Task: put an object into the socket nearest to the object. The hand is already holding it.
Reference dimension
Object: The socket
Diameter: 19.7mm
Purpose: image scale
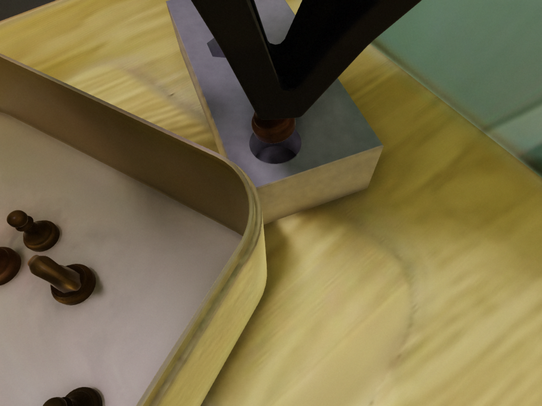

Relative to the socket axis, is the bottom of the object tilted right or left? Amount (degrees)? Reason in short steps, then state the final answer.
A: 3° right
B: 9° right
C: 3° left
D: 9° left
Bottom at (274, 126)
10 mm back along its center line: (269, 107)
If it were straight, that would be at (274, 106)
The difference has a component of 4.8 px left
At about 2.99 px/mm, that's 4.8 / 2.99 = 1.6 mm
Its top leans asin(1.6 / 10) = 9° that way, so its bottom points right
Answer: B

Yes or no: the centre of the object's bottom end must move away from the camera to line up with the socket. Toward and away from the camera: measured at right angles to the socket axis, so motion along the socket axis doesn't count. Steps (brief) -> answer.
Bottom at (274, 126), socket at (275, 142)
Gap along the axis ≈ 8.0 mm
Pushed straight in, it lands at (275, 140)
Its miss has a component of 1.7 px away from the camera
Scale that way ≈ 2.09 px/mm
Offset = 1.7 / 2.09 = 0.8 mm
Answer: No
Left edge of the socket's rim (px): (249, 143)
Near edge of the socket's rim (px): (275, 163)
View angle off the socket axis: 39°
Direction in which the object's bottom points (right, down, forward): [0.19, 0.46, 0.87]
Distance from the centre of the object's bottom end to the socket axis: 0.8 mm
